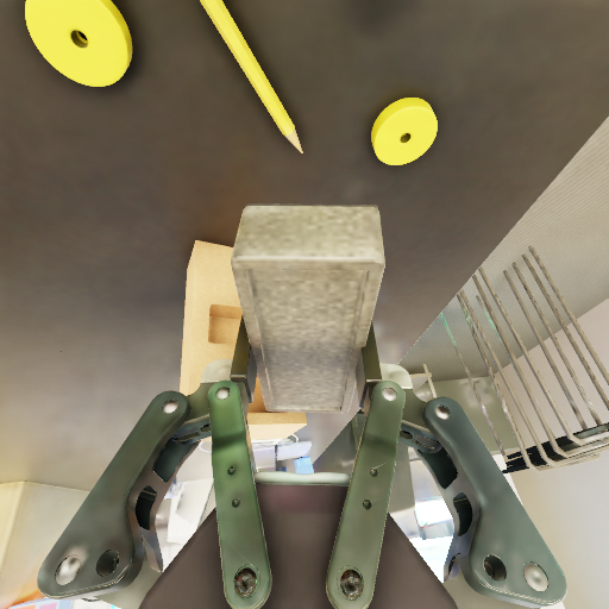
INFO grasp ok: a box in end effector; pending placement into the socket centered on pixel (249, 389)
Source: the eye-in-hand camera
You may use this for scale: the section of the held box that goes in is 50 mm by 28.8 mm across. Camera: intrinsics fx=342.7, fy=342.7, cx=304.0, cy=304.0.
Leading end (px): (308, 390)
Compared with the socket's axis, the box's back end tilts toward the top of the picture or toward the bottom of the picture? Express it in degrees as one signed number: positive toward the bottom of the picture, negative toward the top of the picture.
-0.8
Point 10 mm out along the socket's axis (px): (254, 383)
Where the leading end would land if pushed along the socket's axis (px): (299, 397)
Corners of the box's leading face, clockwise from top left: (270, 368), (346, 370), (349, 414), (266, 412)
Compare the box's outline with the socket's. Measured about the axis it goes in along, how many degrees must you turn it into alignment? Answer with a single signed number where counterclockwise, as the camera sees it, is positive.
+10.2 degrees
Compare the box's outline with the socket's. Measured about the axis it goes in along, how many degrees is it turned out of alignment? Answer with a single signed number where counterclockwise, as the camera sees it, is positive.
-10.2 degrees
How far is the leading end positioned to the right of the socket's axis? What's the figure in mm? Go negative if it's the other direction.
34
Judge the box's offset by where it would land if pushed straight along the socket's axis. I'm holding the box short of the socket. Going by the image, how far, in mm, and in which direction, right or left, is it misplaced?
34 mm, right
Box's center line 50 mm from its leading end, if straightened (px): (350, 356)
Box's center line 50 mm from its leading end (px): (308, 350)
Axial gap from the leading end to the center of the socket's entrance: 13 mm
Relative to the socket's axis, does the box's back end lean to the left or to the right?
Left
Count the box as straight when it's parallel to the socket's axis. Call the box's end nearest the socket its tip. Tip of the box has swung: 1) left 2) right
2
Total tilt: 25.6 degrees
